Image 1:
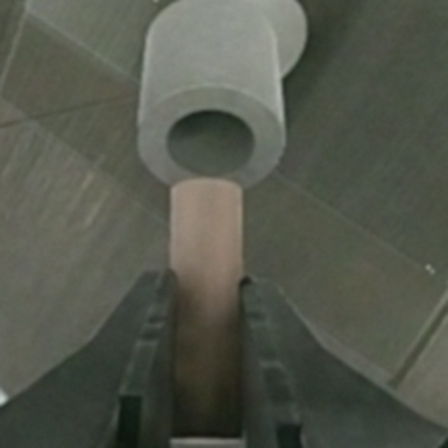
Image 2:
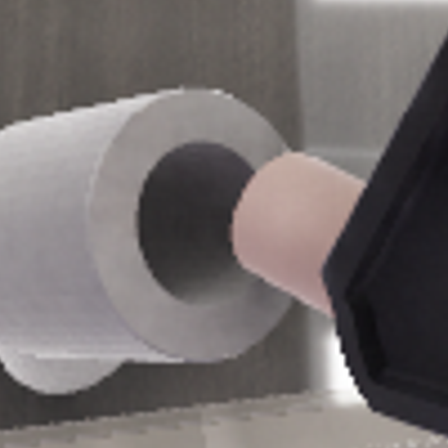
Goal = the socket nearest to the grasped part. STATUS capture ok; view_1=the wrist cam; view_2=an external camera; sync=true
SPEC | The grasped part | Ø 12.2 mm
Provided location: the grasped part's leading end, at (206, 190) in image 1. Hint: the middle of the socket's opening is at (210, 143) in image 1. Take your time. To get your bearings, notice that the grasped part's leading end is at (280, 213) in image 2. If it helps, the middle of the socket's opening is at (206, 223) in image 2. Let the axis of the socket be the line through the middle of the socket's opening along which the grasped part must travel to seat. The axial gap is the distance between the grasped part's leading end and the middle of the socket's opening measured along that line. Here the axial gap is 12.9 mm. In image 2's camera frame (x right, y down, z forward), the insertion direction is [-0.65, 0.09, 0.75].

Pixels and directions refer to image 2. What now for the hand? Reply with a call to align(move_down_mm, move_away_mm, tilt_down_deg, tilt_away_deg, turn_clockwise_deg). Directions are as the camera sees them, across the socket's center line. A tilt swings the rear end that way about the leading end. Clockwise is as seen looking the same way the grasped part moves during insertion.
align(0.4, 0.8, -25, -6, 0)
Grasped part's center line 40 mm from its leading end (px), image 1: (205, 417)
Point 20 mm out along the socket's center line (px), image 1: (210, 221)
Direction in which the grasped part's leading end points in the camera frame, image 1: [0.00, -0.91, 0.42]
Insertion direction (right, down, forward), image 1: [0.00, -0.64, 0.77]
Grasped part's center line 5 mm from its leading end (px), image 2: (317, 232)
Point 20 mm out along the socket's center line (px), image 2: (335, 212)
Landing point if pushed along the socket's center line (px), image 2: (200, 220)
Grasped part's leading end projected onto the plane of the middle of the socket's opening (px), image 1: (207, 141)
